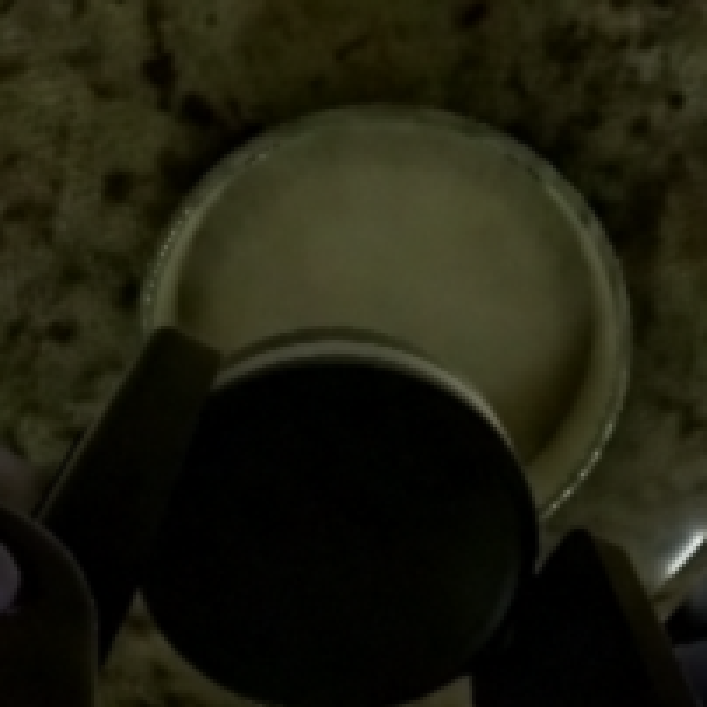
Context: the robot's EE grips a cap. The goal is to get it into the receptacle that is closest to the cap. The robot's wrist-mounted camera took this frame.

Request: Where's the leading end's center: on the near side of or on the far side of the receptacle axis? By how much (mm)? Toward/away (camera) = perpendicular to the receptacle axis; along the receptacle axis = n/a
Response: Far side, 4 mm
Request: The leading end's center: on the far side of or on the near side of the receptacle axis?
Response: Far side
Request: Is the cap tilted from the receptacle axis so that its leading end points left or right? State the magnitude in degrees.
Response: Left, 5.6°
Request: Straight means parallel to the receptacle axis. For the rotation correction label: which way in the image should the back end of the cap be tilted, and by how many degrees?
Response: Left, 5.6°
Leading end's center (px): (332, 501)
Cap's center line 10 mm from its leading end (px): (335, 548)
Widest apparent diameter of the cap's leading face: 362 px
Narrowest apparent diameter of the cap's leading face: 320 px
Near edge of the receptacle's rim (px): (407, 119)
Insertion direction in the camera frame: [-0.02, -0.35, 0.94]
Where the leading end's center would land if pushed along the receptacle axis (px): (347, 384)
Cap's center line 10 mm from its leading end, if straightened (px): (325, 550)
